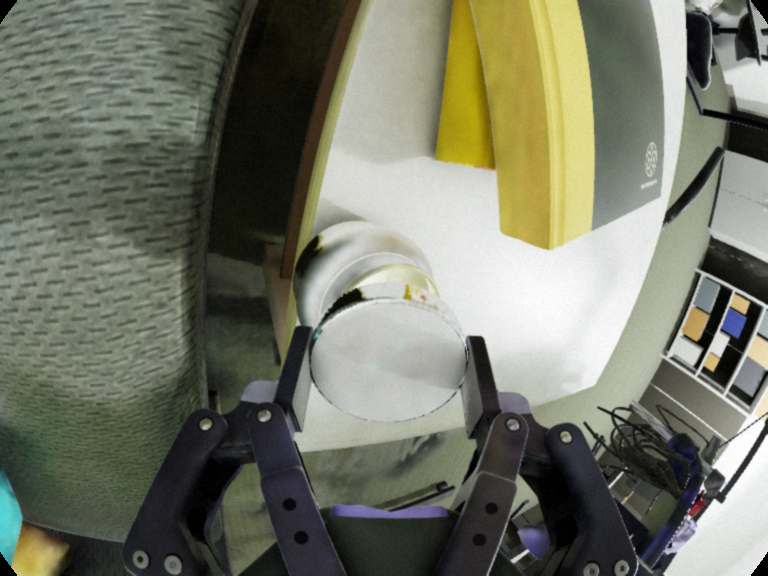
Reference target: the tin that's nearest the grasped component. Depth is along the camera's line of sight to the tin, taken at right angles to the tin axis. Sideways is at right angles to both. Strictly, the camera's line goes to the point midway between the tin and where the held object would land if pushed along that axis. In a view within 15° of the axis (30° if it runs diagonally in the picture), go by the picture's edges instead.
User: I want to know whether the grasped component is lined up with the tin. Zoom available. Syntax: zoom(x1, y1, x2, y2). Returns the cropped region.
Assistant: zoom(240, 190, 500, 450)
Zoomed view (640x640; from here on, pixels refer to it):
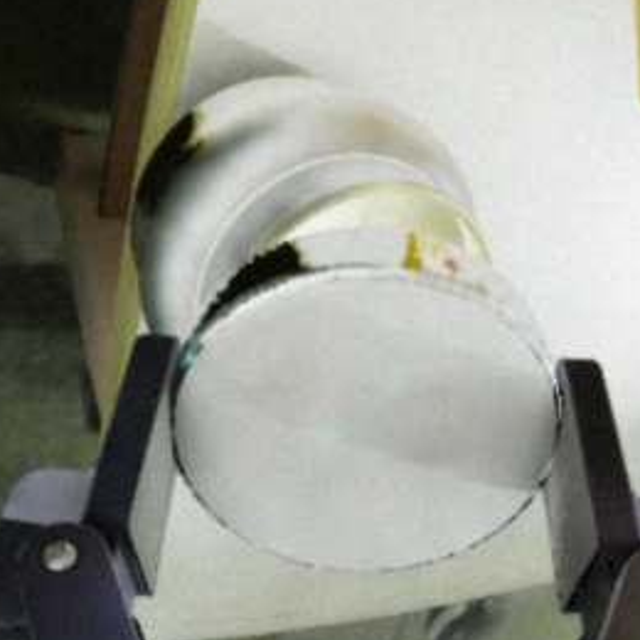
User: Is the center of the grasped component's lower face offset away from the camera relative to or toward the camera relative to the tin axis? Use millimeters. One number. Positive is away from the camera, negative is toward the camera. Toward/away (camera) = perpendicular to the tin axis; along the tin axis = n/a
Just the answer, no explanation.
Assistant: -5
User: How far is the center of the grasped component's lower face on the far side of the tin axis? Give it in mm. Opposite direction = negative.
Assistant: -5
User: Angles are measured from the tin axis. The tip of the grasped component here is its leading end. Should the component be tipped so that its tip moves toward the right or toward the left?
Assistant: Its tip should move toward the left.
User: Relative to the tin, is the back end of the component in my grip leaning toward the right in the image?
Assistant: No
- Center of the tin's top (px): [369, 330]
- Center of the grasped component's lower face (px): [365, 394]
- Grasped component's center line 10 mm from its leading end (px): [365, 432]
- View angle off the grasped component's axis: 37 degrees
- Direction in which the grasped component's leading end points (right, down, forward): [0.01, -0.44, 0.90]
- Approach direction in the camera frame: [-0.40, -0.39, 0.83]
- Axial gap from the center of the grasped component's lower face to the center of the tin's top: 19 mm
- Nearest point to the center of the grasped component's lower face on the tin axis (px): [415, 383]
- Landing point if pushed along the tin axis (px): [323, 338]
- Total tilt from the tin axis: 24 degrees
